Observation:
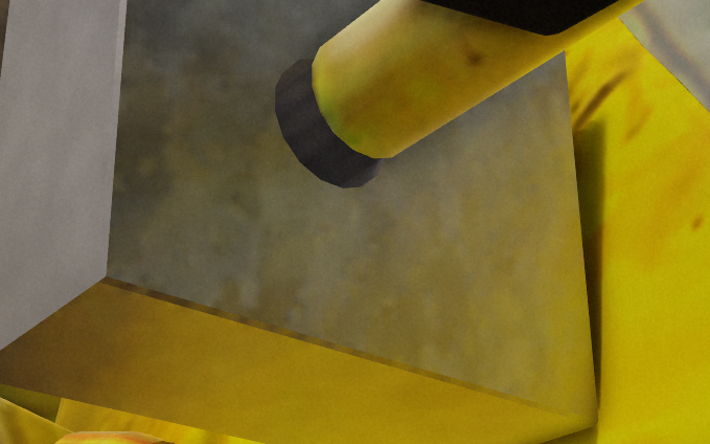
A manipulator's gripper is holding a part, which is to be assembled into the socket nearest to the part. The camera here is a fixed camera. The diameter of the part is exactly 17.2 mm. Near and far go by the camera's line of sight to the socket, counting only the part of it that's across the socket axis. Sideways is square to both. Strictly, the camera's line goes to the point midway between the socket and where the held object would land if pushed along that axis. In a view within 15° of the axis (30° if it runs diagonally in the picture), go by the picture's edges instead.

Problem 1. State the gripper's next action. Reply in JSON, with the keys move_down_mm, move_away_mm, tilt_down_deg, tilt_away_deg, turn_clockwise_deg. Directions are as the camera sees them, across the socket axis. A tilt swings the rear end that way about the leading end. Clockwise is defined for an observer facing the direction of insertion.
{"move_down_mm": 0.3, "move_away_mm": -0.1, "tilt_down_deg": 0, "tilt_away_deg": -1, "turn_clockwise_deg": 0}
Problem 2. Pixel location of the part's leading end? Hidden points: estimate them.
(359, 100)
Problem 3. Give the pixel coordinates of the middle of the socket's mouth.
(331, 122)
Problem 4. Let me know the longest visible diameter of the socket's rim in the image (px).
142
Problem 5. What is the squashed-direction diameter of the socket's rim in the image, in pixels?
94
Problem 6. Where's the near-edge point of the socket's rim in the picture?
(291, 151)
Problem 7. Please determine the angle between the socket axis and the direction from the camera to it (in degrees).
48
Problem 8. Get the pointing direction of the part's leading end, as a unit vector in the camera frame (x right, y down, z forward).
[-0.60, 0.31, 0.74]
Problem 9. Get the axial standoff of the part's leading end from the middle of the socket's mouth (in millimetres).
6
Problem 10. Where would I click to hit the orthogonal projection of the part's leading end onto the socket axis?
(360, 102)
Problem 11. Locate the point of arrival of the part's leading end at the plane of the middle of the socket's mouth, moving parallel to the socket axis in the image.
(330, 120)
